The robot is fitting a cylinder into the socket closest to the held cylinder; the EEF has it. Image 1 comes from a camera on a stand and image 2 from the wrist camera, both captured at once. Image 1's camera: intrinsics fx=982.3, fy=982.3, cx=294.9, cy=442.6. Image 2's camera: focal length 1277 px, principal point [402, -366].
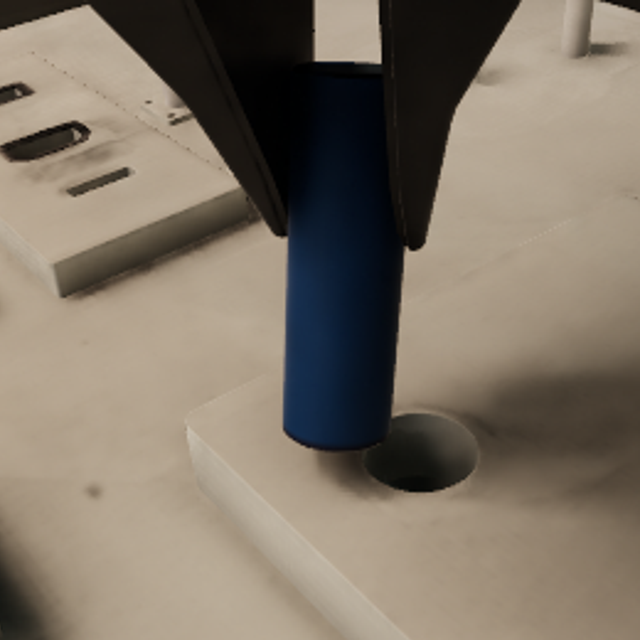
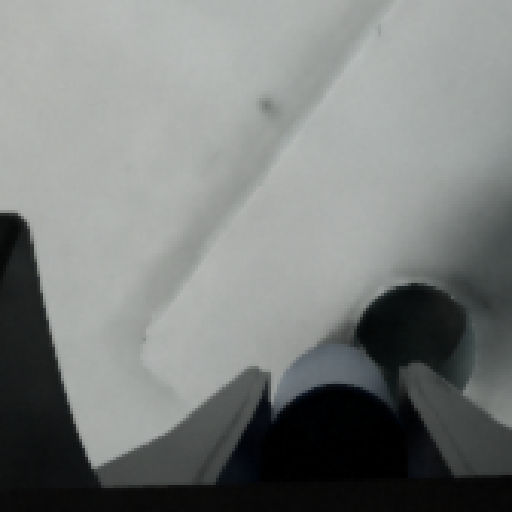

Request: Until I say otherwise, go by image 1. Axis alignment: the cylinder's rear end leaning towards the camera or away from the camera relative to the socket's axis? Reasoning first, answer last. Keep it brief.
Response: If it were straight, the cylinder would be seen about 48° from end-on
It's seen about 65° from end-on
Its rear end leans 65 - 48 = 17° away from the camera, so its leading end points towards the camera
So: Away
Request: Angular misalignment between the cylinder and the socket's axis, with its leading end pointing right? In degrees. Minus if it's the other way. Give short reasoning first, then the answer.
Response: Leading end at [336, 430]
30 mm back along its center line: [347, 222]
If it were straight, that would be at [324, 248]
The difference has a component of 21.2 px right
At about 7.87 px/mm, that's 21.2 / 7.87 = 2.7 mm
Its rear end leans asin(2.7 / 30) = 5° that way, so its leading end points left
So: -5
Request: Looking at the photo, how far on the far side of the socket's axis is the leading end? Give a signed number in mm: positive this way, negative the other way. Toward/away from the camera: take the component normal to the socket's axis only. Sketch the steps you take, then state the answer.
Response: Image 1: leading end at [336, 430], socket at [419, 450]
Image 2: leading end at [331, 410], socket at [414, 350]
Let g be the gap along the axis, d the offset away from image 1's camera, and s the offset to the right in image 1
s ≈ -12.1 mm
In image 1 it looks 2.8 mm out along the axis: 0.73 g + 0.68 d + 0.04 s = 2.8
In image 2 it looks 5.5 mm out along the axis: 0.37 g - 0.92 d - 0.11 s = 5.5
Solving: g = 6.3 mm, d = -2.0 mm
So: -2.0
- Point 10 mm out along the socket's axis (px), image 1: [420, 398]
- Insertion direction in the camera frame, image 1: [0.08, 0.74, 0.67]
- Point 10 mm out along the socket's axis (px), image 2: [417, 382]
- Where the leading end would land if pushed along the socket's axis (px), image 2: [332, 388]
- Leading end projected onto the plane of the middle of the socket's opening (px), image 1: [338, 461]
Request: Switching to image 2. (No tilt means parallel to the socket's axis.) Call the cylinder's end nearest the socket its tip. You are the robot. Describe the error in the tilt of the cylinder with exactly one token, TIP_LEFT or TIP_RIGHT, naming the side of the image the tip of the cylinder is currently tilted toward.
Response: TIP_LEFT
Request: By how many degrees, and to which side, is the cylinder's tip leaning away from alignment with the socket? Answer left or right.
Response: 2 degrees, left
